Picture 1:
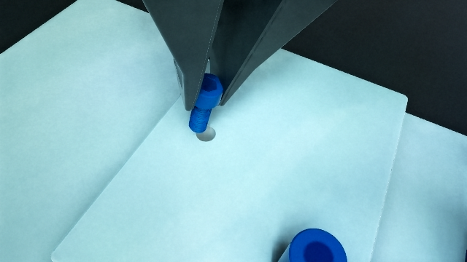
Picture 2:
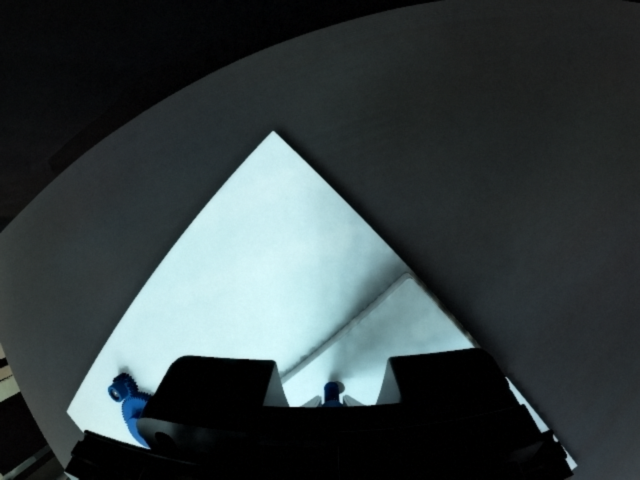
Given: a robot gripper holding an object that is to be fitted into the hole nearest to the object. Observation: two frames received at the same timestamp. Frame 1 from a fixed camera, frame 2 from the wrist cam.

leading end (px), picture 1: (197,125)
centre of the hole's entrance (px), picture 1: (205,133)
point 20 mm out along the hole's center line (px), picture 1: (206,105)
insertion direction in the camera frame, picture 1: [-0.08, 0.59, 0.81]
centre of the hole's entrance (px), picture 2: (337,387)
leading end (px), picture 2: (331,386)
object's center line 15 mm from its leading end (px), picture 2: (331,402)
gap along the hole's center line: 3 mm
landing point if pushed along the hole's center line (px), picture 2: (331,383)
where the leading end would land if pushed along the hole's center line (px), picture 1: (197,130)
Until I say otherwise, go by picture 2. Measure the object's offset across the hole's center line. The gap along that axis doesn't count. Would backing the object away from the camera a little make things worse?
No
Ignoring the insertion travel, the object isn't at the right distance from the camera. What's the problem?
It's too close to the camera.
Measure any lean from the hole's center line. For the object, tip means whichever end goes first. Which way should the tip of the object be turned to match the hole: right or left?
Right
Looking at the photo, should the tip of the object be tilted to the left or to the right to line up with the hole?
To the right.
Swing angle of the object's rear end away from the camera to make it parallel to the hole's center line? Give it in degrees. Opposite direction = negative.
-3
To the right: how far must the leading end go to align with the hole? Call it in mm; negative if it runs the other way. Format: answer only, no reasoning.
4
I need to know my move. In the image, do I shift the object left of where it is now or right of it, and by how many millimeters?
Right of it, 4 mm
